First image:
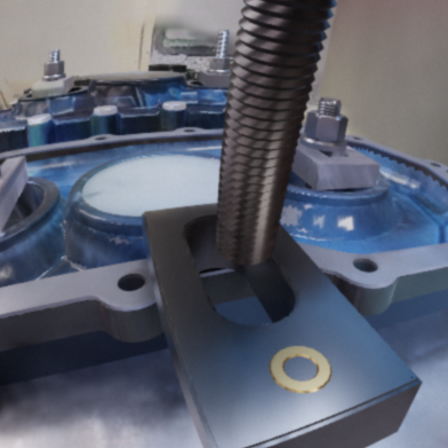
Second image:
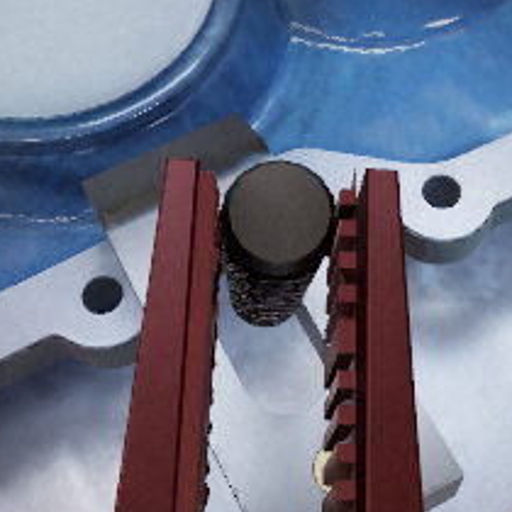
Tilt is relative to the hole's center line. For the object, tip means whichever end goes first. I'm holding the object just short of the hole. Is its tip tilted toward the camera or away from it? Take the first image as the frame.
Away from the camera.
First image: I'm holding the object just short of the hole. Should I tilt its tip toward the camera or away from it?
Toward the camera.
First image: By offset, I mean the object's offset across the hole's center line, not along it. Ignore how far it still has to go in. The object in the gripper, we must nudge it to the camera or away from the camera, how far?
To the camera, 1 mm.
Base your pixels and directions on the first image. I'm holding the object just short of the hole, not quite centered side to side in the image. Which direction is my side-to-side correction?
Leftward.
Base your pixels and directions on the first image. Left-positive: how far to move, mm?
3 mm
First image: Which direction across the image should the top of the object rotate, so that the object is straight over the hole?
Left
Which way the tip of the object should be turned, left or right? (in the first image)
It should be turned to the right.
